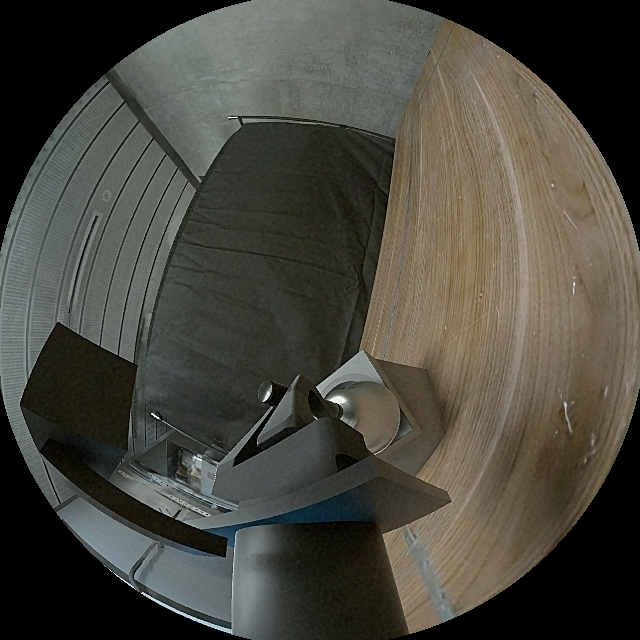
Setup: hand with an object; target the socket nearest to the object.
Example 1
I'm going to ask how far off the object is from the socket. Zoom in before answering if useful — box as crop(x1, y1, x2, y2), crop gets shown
crop(190, 280, 450, 540)
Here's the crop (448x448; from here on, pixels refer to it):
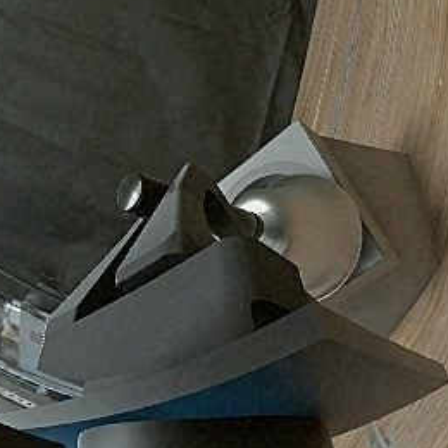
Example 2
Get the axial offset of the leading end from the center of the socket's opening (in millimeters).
6.4 mm
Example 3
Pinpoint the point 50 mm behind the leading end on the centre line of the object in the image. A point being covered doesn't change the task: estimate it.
(251, 228)
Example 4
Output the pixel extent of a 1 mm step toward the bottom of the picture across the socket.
1.6
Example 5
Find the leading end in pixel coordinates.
(296, 239)
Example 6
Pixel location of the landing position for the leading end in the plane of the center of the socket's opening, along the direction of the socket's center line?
(302, 240)
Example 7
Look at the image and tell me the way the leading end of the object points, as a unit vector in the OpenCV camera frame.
[0.57, 0.45, 0.69]
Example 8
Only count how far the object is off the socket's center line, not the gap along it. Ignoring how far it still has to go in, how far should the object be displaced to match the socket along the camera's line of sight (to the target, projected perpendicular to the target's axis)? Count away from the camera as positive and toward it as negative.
+24.3 mm
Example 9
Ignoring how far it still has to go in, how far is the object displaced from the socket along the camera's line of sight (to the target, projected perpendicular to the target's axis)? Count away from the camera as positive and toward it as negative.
-24.3 mm
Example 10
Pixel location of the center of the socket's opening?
(268, 233)
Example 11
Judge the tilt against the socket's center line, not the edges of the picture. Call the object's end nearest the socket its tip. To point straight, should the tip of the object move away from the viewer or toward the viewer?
toward
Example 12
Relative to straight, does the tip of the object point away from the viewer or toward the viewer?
away
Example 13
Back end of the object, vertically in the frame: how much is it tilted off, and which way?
2°, down
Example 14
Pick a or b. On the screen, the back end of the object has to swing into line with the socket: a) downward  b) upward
b
